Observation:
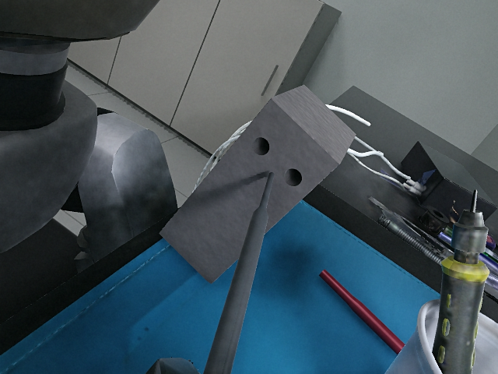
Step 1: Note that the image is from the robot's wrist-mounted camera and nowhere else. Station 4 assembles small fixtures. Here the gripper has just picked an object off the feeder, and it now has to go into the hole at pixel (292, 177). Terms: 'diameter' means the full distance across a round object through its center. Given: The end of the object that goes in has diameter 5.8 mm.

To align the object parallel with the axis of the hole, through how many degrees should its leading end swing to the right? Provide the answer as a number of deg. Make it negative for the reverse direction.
+11
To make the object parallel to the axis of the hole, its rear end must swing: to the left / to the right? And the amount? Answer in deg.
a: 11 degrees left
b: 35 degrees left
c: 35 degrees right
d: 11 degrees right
a
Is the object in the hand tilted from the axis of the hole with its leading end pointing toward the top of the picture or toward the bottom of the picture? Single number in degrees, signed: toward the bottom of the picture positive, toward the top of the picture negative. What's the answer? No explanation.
-8
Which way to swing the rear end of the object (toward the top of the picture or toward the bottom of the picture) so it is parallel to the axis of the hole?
Up
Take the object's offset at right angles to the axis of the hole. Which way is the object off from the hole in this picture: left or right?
left
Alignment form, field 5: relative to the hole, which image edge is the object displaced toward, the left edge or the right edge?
Left edge
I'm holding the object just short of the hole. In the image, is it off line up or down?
up
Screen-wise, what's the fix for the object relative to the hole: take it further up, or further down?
Take it further down on the screen.
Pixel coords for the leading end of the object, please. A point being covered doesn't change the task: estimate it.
x=271, y=174
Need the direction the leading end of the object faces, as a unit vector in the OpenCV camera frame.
[0.17, -0.47, 0.86]
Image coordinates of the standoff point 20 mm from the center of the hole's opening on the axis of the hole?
x=279, y=193
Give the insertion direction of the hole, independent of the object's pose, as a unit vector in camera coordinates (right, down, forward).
[0.36, -0.33, 0.87]
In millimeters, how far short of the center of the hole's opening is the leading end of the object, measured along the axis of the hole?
4.0 mm
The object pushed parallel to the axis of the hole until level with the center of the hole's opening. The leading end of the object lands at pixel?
x=274, y=171
